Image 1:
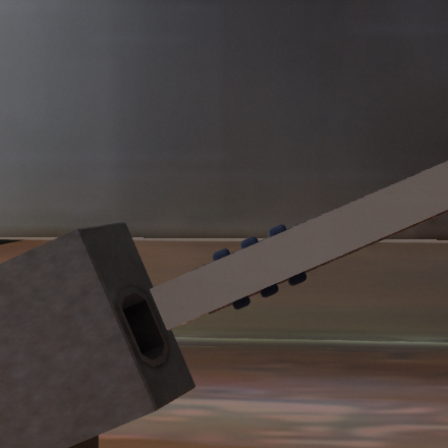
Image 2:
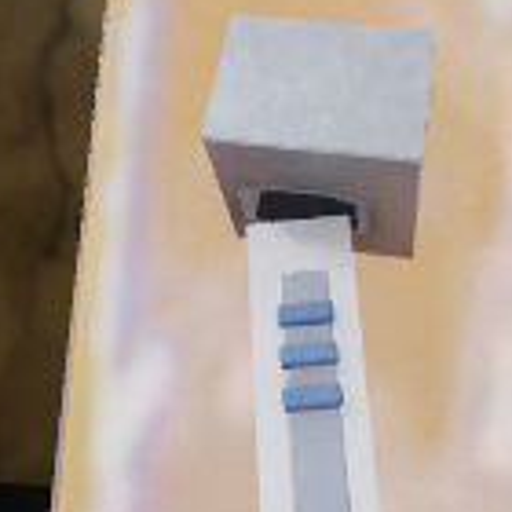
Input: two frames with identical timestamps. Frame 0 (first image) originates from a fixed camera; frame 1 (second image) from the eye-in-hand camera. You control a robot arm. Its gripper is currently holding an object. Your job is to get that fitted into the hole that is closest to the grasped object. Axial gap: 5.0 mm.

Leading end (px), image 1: (159, 310)
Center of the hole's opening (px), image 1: (143, 326)
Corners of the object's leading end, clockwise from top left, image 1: (149, 289), (152, 291), (169, 330), (166, 330)
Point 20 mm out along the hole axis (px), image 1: (221, 292)
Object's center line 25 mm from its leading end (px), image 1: (259, 267)
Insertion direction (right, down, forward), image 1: [-0.89, 0.39, 0.24]
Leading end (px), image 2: (299, 231)
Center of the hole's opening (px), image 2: (303, 211)
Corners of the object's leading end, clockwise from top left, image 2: (246, 225), (348, 214), (349, 236), (252, 246)
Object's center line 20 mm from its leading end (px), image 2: (308, 335)
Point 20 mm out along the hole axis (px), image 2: (286, 311)
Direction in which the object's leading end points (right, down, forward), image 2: [-0.08, -0.84, 0.54]
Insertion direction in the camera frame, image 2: [0.16, -0.84, 0.52]
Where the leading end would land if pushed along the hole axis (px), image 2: (303, 207)
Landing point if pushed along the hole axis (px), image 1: (140, 318)

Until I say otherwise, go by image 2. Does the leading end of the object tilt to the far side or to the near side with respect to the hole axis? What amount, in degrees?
2 deg to the far side

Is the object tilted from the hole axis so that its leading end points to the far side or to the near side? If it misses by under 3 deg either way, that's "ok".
ok

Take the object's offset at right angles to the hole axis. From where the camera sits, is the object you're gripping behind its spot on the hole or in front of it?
In front

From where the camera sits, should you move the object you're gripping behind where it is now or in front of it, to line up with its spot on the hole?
Behind

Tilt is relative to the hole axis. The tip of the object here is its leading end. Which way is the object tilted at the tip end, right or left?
Left

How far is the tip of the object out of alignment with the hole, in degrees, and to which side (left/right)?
14 degrees, left
